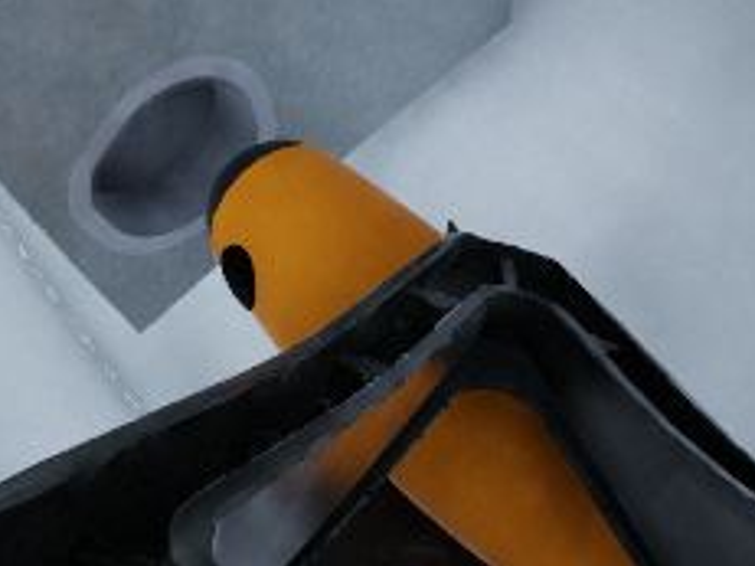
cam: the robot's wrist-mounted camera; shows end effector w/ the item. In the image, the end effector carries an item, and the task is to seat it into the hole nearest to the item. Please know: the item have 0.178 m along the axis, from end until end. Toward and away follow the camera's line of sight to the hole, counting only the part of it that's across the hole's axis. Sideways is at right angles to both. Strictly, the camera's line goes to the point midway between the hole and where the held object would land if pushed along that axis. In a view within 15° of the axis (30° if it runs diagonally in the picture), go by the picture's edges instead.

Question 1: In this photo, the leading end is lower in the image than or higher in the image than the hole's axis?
higher
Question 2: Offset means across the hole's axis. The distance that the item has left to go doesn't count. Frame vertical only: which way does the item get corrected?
Toward the bottom
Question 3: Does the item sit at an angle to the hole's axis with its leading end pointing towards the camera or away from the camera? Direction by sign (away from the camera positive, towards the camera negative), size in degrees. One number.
+7
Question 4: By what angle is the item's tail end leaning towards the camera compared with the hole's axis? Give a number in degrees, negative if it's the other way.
+7
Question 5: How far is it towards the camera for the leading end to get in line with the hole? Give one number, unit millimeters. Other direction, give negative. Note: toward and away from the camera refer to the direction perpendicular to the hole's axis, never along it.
+3.6
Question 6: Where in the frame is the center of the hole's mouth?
(179, 160)
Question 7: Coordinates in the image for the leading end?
(256, 190)
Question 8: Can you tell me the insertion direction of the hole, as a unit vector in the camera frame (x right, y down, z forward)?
[-0.70, -0.59, 0.40]
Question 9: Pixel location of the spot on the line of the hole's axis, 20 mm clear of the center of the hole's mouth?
(258, 237)
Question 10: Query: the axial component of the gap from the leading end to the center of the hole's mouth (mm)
11.9
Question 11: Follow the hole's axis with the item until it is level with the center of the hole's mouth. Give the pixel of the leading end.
(211, 148)
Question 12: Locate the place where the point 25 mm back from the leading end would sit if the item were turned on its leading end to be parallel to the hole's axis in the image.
(371, 295)
